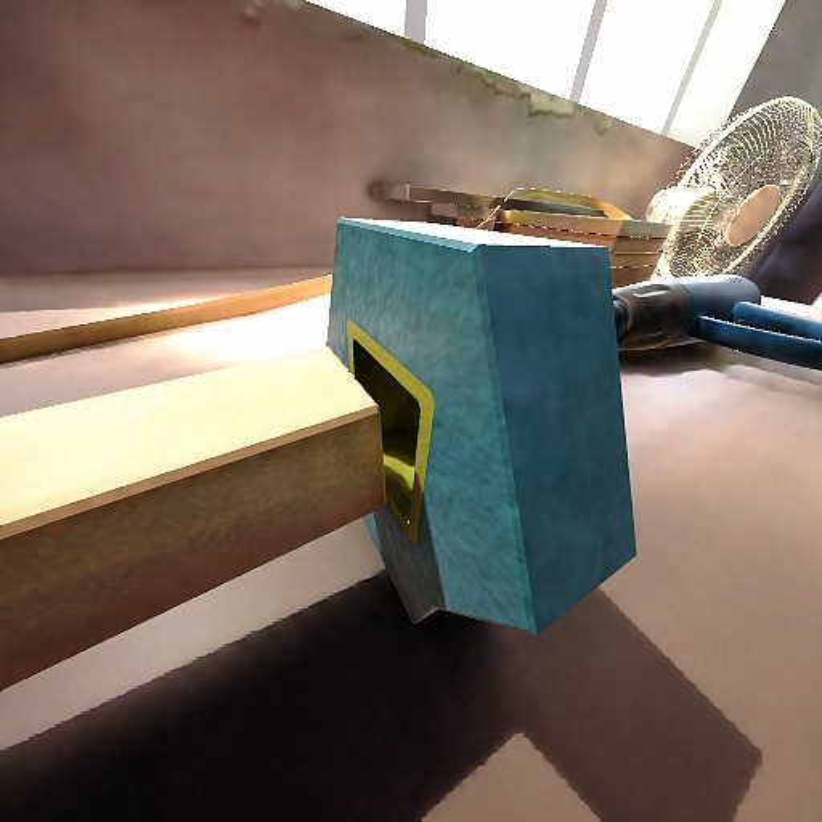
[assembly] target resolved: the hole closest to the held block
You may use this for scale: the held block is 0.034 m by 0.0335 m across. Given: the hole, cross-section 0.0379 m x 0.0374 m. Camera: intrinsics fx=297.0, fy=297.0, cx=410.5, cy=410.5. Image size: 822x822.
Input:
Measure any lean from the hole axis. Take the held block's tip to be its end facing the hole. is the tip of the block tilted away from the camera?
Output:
no
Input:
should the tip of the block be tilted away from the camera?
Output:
yes
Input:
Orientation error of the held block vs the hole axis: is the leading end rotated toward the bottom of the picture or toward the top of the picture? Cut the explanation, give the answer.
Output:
up
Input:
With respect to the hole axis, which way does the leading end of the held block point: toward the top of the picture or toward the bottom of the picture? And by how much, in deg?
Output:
up, 4 deg
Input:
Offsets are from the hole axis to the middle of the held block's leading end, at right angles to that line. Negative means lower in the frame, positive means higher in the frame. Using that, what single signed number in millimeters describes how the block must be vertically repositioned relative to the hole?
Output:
-2 mm
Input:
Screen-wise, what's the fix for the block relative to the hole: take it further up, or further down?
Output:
Take it further down on the screen.
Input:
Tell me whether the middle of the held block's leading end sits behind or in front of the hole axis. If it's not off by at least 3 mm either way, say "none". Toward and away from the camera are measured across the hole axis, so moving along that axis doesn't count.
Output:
behind
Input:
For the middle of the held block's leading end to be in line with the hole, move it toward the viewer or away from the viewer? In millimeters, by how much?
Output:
toward, 4 mm
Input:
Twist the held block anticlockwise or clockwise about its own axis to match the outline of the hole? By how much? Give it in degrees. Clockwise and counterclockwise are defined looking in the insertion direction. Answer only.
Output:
anticlockwise, 1 deg
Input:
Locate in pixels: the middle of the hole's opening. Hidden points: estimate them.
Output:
(379, 428)
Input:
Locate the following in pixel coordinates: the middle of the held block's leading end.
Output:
(357, 424)
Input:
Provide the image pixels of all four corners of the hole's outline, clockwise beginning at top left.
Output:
(352, 336), (421, 403), (408, 526), (357, 441)
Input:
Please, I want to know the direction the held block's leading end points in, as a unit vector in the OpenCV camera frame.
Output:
[0.86, -0.30, 0.41]
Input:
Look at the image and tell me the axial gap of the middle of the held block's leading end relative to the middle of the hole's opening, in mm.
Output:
4 mm
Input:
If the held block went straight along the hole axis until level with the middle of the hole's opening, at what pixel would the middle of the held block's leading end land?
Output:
(373, 420)
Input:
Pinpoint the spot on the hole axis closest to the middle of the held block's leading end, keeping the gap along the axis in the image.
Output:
(364, 432)
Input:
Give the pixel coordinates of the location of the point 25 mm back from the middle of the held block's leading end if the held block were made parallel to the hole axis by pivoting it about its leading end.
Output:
(257, 450)
